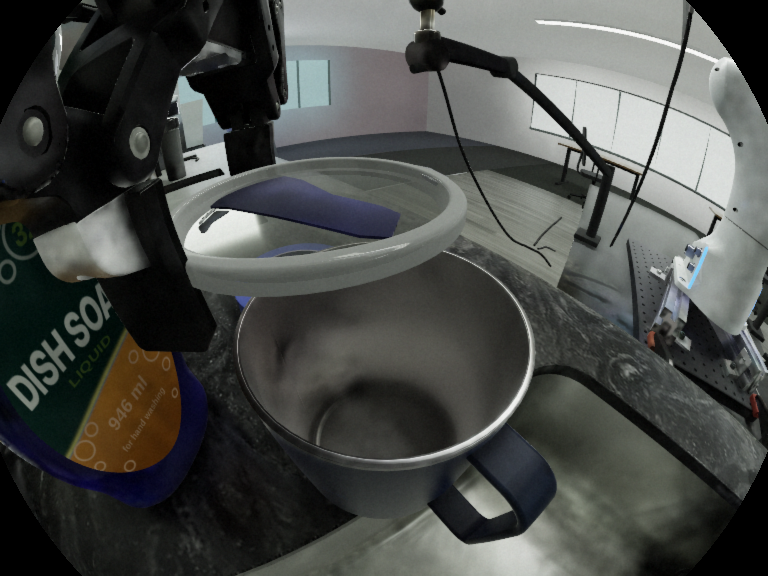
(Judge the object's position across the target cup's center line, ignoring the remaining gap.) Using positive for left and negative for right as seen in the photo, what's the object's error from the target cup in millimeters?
+20.7 mm

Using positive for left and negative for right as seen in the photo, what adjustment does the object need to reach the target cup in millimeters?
-20.7 mm

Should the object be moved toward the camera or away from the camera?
toward the camera

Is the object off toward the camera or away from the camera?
away from the camera
